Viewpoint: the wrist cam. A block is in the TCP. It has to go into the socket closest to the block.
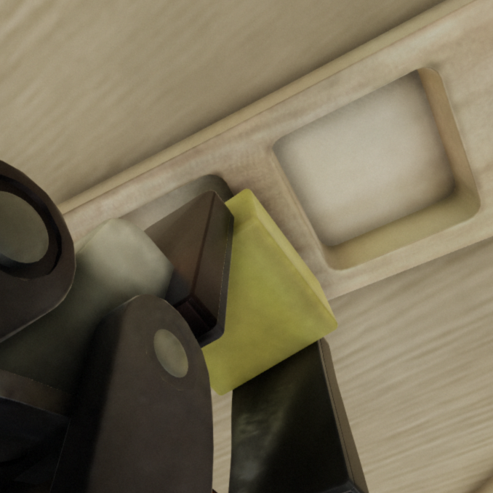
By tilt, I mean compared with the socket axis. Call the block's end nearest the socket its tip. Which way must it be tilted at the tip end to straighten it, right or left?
right
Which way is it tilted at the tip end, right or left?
left
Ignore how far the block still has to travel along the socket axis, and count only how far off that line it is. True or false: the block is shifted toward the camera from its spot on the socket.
True
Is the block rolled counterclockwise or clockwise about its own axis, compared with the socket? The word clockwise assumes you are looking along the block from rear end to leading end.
Counterclockwise
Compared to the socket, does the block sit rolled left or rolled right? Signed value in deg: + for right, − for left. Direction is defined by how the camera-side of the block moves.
-7.4
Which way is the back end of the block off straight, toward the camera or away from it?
Toward the camera, by 4.5°.
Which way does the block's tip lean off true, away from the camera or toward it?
Away
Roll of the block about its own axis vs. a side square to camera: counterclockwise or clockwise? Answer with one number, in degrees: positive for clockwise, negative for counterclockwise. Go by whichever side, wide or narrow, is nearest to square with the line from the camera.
-30.9
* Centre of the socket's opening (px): [190, 265]
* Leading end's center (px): [232, 270]
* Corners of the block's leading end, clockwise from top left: [140, 258], [247, 185], [319, 281], [218, 343]
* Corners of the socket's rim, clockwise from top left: [84, 234], [218, 168], [291, 294], [167, 342]
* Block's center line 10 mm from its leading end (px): [234, 294]
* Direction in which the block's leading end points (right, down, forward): [-0.04, -0.34, 0.94]
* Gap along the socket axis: 6.0 mm
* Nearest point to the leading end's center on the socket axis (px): [187, 279]
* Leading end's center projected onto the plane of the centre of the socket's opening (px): [233, 256]
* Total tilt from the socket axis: 5.9°
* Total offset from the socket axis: 11.4 mm
